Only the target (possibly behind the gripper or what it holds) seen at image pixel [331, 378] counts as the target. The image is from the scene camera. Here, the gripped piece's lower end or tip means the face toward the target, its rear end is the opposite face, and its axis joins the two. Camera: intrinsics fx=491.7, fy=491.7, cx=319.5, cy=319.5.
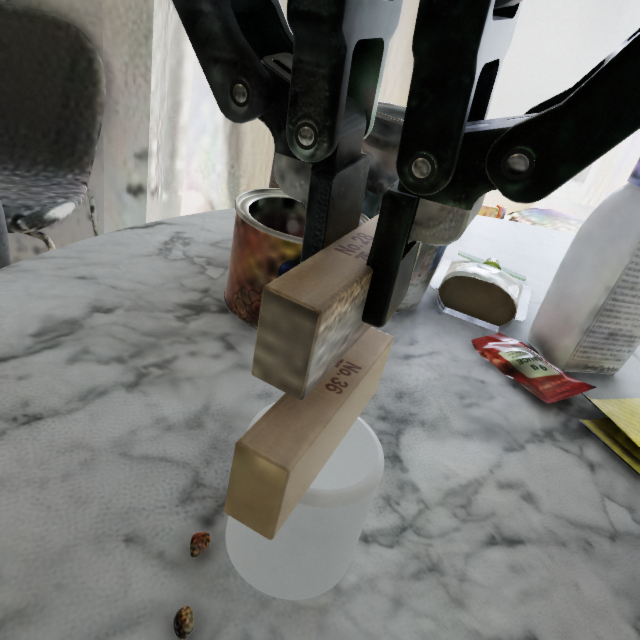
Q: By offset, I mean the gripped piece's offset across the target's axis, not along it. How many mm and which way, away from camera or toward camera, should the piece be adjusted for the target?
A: 11 mm toward the camera.
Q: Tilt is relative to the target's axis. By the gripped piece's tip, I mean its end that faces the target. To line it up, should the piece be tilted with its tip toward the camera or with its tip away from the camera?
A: Tilt it 3° with its tip toward the camera.
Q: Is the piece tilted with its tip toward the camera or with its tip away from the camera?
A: It's tilted 3° with its tip away from the camera.
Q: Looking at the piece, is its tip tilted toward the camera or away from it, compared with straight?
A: away
